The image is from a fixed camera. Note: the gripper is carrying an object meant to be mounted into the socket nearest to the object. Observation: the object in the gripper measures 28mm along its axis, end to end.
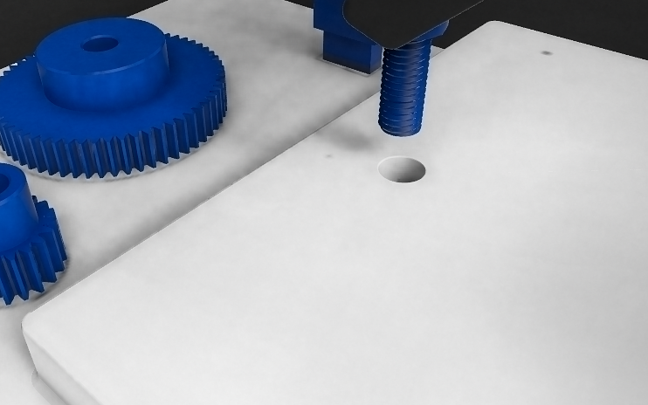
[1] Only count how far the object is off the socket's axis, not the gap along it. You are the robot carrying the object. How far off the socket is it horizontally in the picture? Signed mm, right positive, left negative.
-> -1 mm

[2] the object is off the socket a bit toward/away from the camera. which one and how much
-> away, 2 mm

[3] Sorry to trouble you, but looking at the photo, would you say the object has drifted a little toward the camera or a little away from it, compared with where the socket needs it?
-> away

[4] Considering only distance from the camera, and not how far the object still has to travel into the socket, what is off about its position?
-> It is too far from the camera
